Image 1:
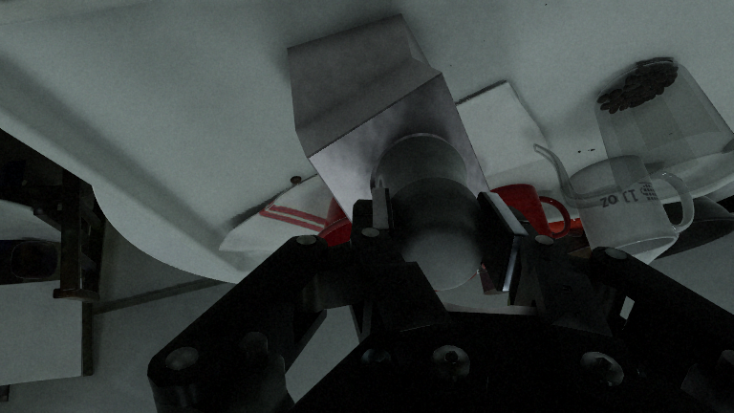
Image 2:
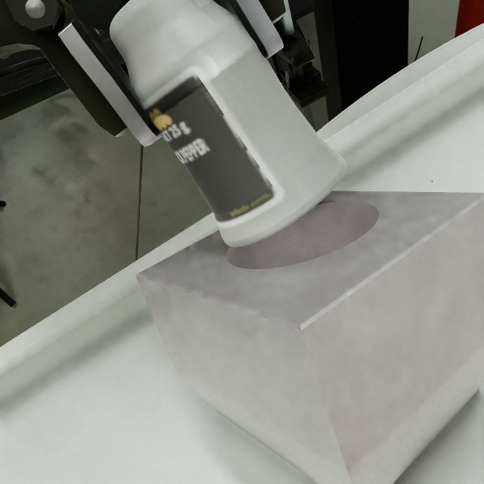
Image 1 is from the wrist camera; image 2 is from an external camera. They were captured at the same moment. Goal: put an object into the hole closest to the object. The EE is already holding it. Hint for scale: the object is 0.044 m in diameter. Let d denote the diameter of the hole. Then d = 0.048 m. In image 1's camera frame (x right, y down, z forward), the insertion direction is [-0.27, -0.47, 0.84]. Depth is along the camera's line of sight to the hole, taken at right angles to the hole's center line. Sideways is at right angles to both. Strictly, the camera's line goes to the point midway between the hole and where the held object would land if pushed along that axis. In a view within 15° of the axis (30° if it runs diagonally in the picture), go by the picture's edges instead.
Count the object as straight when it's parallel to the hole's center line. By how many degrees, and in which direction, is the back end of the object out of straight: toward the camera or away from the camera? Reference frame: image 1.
12.3°, toward the camera
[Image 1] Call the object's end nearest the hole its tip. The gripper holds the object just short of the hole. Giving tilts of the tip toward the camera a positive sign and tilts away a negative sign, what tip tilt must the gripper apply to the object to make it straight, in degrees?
+12.3°
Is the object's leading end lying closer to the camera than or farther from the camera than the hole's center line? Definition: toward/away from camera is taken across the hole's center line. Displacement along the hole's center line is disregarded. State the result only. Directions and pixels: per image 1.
closer
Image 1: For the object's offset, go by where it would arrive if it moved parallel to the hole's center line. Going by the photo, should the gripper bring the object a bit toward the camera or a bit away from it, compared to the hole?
A bit away from the camera, 3.9 mm.
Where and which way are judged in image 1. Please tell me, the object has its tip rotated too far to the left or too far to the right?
Too far to the right.
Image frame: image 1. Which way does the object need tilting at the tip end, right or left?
Left
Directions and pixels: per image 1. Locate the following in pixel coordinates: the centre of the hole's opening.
[415, 178]
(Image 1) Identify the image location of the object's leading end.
[420, 179]
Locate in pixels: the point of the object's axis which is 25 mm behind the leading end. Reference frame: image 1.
[426, 201]
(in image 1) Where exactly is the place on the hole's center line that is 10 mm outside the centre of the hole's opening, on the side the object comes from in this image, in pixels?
[422, 186]
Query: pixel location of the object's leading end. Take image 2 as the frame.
[285, 203]
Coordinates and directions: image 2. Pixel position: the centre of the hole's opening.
[300, 232]
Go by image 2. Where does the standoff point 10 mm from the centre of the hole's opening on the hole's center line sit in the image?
[291, 202]
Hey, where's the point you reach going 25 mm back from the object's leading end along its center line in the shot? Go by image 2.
[239, 136]
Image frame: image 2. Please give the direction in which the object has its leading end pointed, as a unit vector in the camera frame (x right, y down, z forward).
[0.56, 0.78, 0.27]
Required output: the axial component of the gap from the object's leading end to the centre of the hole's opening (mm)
9.1
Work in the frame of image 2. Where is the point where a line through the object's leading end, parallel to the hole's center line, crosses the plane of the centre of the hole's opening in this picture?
[293, 230]
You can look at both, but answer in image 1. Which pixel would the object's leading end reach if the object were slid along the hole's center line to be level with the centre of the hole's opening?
[413, 171]
